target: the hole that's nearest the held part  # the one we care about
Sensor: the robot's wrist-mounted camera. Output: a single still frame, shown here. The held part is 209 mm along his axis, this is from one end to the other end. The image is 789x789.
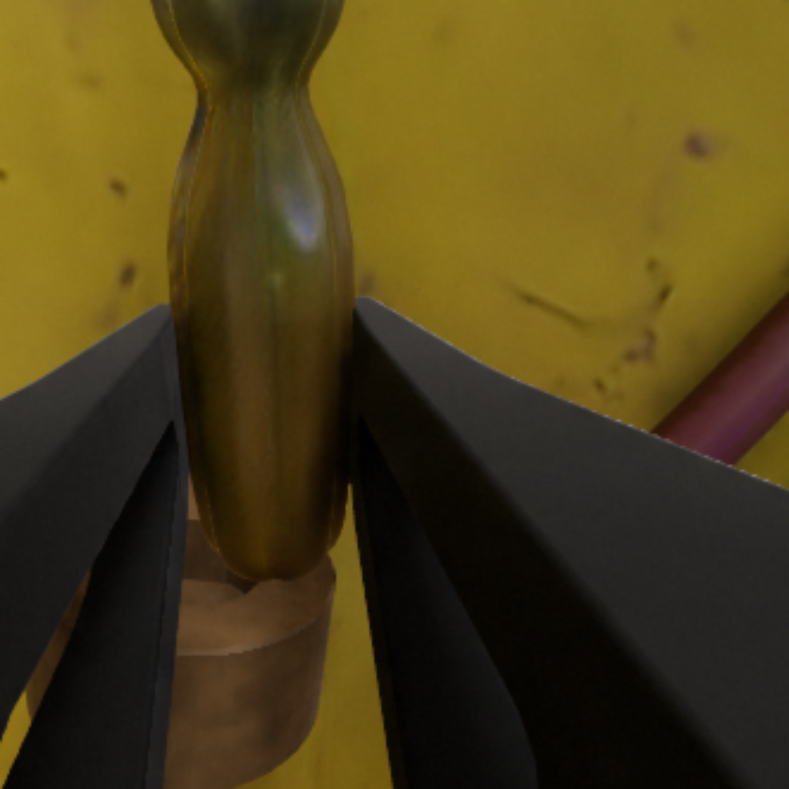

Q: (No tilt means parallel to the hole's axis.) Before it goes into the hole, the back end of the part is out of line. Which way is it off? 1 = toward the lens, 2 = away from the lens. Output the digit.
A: 1
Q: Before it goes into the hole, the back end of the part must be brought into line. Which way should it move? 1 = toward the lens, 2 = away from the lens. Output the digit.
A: 2
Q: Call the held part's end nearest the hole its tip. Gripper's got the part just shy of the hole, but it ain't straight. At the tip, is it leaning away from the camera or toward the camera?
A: Away
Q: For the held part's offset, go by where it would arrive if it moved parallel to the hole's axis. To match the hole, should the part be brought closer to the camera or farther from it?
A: Farther
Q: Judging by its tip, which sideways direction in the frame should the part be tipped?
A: Left
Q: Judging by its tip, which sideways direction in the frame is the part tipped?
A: Right
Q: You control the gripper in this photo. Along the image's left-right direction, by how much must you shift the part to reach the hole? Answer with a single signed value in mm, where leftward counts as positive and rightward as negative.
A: +11.9 mm
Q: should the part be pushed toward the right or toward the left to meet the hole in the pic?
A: toward the left
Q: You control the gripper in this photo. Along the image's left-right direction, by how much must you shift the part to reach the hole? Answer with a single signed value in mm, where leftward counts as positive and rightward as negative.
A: +11.9 mm
